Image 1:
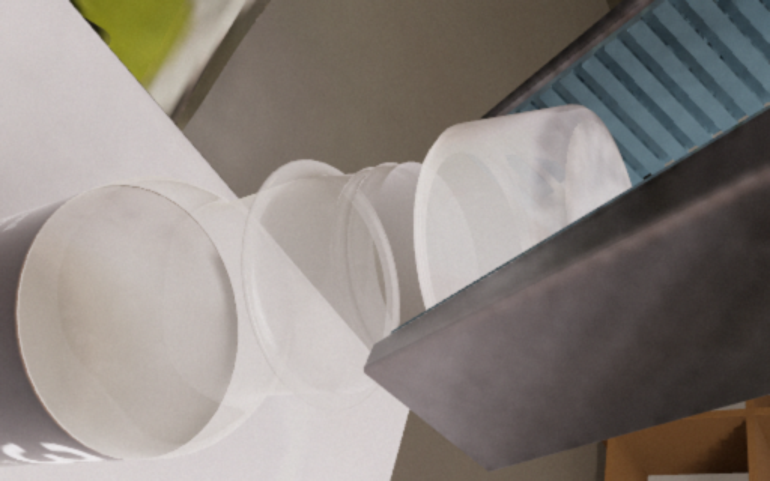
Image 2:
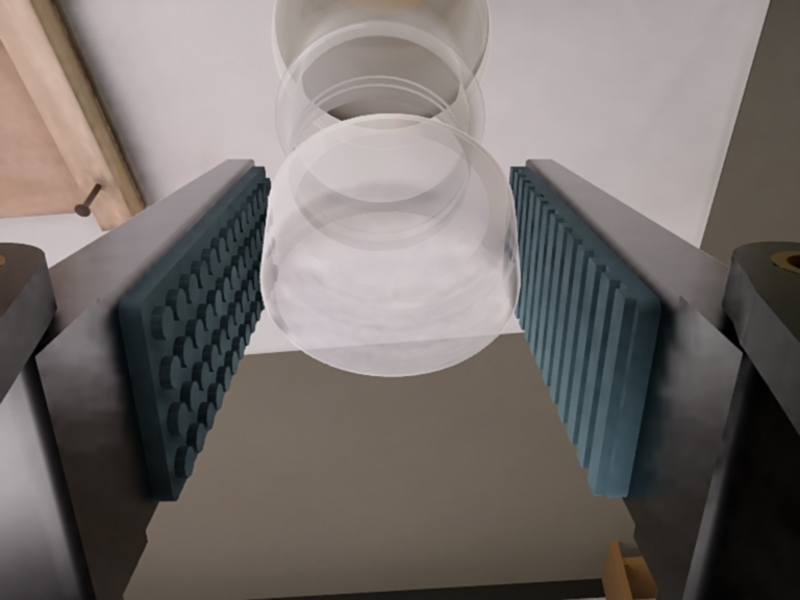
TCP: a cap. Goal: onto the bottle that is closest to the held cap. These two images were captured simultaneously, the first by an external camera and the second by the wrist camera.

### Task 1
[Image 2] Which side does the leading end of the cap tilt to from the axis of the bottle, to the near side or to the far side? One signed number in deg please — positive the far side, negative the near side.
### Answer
-1
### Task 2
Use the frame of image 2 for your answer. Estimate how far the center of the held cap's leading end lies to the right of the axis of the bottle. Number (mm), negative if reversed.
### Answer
2.3
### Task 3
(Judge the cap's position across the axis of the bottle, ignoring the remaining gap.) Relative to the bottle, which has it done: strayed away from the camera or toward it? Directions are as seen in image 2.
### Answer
away
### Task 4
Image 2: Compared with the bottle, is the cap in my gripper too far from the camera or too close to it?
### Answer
It's too far from the camera.
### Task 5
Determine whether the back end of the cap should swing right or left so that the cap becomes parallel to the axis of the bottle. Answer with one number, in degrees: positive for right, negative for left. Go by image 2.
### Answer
1
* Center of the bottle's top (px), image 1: [414, 266]
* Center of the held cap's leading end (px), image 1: [481, 261]
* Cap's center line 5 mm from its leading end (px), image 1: [511, 256]
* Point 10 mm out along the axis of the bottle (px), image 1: [472, 255]
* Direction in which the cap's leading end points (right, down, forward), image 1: [-0.84, 0.15, 0.52]
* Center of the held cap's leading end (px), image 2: [391, 218]
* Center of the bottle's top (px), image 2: [379, 173]
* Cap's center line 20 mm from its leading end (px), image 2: [390, 301]
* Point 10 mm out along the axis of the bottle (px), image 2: [378, 205]
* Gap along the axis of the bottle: 9.6 mm
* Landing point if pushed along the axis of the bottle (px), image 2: [391, 186]
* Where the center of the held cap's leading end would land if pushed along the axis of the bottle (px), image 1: [427, 271]
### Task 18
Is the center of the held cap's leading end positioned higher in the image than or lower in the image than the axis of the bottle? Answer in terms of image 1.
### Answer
Lower
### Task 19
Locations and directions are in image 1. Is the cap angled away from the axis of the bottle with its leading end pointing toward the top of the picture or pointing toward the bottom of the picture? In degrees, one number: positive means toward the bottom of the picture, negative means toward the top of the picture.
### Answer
-1
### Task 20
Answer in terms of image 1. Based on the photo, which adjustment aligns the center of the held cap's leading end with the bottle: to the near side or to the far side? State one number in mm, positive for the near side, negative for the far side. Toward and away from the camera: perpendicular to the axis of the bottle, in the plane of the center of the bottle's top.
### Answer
3.6
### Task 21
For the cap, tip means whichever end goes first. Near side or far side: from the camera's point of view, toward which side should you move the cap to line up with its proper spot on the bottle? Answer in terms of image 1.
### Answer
Near side
